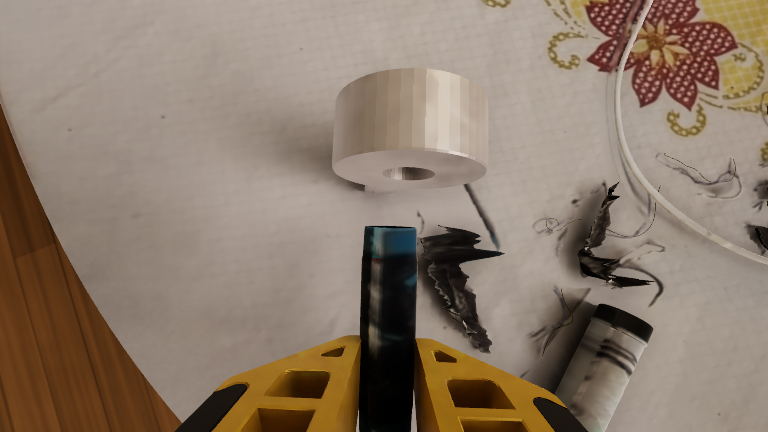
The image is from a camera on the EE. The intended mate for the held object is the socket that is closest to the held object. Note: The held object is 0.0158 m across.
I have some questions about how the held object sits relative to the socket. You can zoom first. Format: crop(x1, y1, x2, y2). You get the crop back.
crop(120, 12, 540, 432)
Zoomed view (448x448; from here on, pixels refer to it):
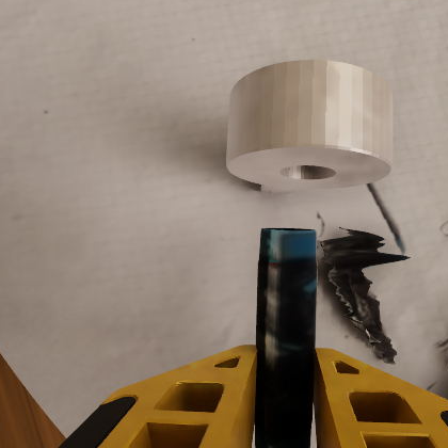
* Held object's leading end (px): (288, 229)
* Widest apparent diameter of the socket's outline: 57 px
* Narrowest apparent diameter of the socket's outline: 14 px
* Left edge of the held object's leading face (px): (260, 228)
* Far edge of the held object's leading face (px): (289, 228)
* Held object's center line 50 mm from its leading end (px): (283, 416)
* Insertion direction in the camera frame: [0.04, -0.99, 0.11]
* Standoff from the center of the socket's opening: 18 mm
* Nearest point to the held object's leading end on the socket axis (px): (305, 232)

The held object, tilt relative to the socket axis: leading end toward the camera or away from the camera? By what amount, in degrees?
Toward, 7°

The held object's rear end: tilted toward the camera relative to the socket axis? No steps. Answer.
No

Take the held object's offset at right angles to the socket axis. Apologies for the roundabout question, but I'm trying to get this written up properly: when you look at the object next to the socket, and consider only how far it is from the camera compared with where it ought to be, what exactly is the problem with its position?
It's too close to the camera

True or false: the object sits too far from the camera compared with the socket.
False
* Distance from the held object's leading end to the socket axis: 12 mm
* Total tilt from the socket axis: 7°
